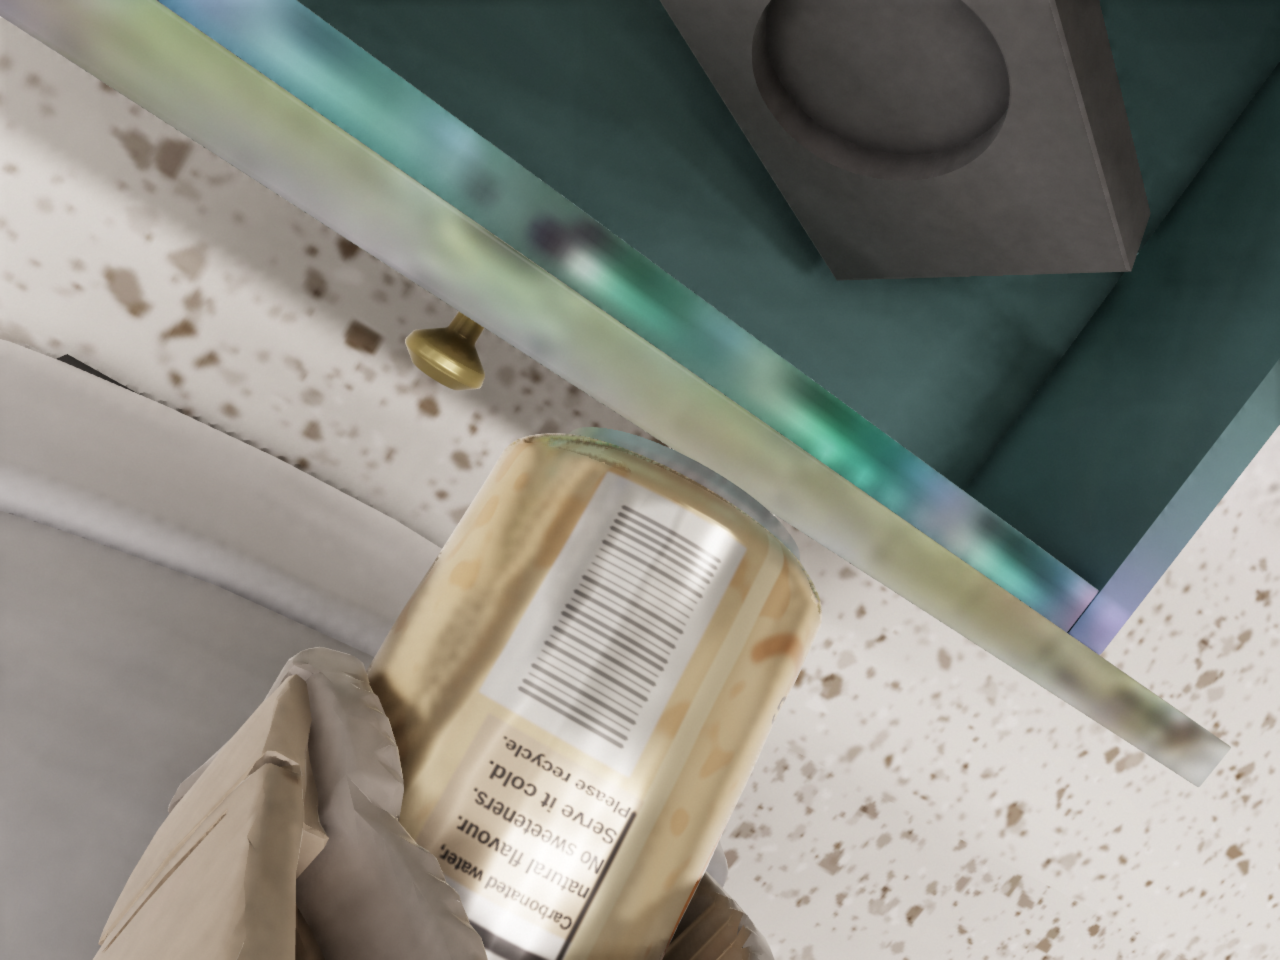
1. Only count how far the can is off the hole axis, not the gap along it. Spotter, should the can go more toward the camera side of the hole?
No
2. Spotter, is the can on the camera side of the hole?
Yes
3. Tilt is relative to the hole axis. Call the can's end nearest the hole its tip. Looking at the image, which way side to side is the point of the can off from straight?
Right
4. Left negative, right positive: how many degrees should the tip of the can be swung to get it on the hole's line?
-3°
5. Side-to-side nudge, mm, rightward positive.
-1 mm
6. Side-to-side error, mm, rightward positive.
1 mm
